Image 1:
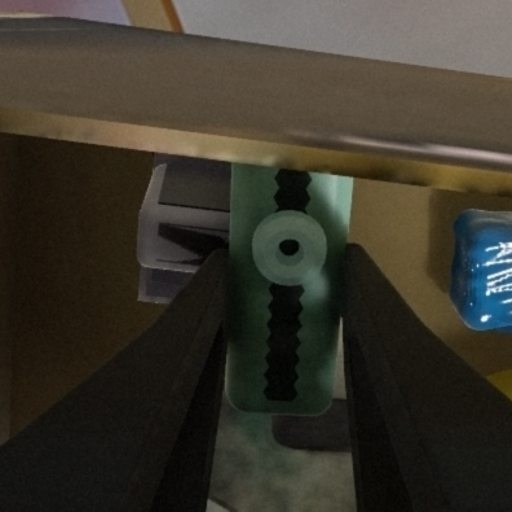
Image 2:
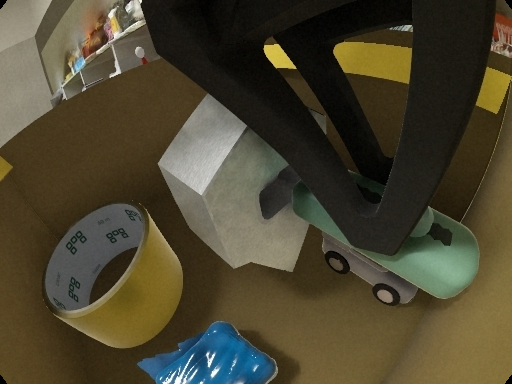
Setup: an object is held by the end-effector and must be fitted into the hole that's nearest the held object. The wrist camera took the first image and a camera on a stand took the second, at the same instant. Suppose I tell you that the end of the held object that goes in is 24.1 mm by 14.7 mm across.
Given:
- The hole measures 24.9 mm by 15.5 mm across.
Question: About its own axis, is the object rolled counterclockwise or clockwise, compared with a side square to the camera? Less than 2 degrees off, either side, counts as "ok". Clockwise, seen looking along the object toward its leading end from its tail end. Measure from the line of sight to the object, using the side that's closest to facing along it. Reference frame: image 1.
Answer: counterclockwise
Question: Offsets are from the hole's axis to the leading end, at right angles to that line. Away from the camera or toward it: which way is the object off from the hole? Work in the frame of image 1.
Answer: away
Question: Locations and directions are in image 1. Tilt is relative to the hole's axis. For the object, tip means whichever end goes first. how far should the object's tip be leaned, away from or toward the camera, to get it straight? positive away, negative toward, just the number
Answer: +4°
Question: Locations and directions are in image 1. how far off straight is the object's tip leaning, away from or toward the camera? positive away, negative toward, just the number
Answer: -4°
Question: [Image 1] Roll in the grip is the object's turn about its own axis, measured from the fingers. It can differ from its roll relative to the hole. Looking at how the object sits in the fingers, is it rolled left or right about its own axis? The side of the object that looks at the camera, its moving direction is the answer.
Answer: right
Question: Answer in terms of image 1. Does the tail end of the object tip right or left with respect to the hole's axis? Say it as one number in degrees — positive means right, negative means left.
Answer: 0
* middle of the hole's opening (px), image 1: (328, 423)
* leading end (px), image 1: (278, 401)
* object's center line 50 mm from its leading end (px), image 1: (291, 188)
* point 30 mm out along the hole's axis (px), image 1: (338, 299)
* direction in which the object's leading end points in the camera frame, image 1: [-0.05, 0.98, 0.19]
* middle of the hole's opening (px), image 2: (285, 187)
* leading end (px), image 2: (305, 183)
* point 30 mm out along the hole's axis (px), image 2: (366, 224)
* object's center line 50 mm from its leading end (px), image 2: (426, 245)
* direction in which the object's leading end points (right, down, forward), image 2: [-0.70, -0.40, 0.59]
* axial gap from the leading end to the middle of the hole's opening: 0.6 mm
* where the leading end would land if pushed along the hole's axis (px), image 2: (304, 183)
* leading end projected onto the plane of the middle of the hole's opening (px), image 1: (278, 403)
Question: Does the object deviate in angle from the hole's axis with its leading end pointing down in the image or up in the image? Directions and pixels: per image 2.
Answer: up
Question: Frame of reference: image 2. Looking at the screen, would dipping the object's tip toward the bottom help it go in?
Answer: Yes
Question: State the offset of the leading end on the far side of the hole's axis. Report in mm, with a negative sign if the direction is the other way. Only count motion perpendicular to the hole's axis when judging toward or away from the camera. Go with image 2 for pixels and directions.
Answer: 11.6
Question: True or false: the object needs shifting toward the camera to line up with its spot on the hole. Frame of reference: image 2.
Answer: True
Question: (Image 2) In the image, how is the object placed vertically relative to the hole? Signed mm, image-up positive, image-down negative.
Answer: +4.1 mm
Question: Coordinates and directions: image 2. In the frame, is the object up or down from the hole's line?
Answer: It's up from the line in the frame.
